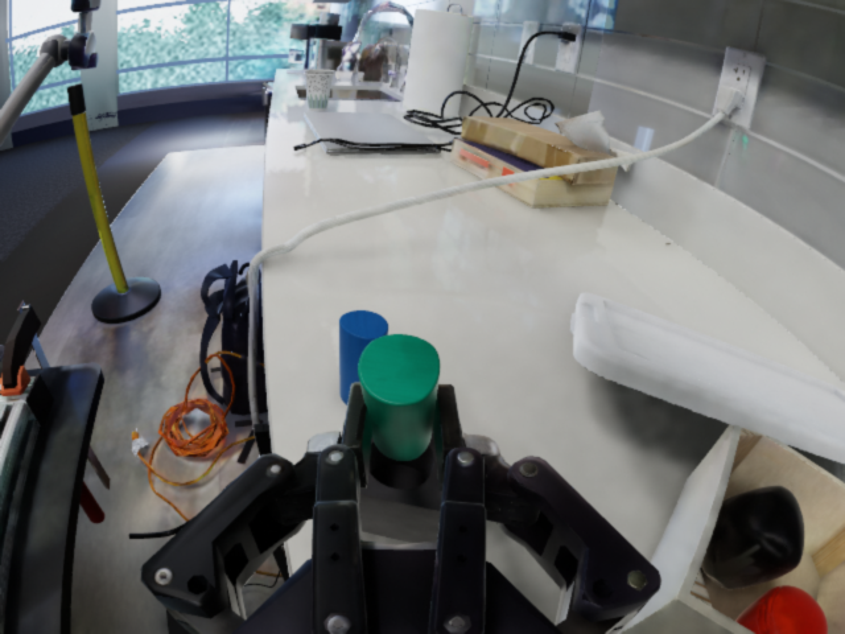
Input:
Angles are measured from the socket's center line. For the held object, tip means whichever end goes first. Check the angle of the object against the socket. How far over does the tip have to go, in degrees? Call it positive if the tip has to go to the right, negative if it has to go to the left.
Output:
-3°
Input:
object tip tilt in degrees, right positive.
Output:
3
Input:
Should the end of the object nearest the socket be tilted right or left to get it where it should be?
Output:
left
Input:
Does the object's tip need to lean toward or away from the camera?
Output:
It needs to lean toward the camera.
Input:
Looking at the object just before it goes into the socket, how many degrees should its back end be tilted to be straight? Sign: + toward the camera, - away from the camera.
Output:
-20°
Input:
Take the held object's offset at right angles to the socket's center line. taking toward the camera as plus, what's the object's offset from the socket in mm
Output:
-4 mm
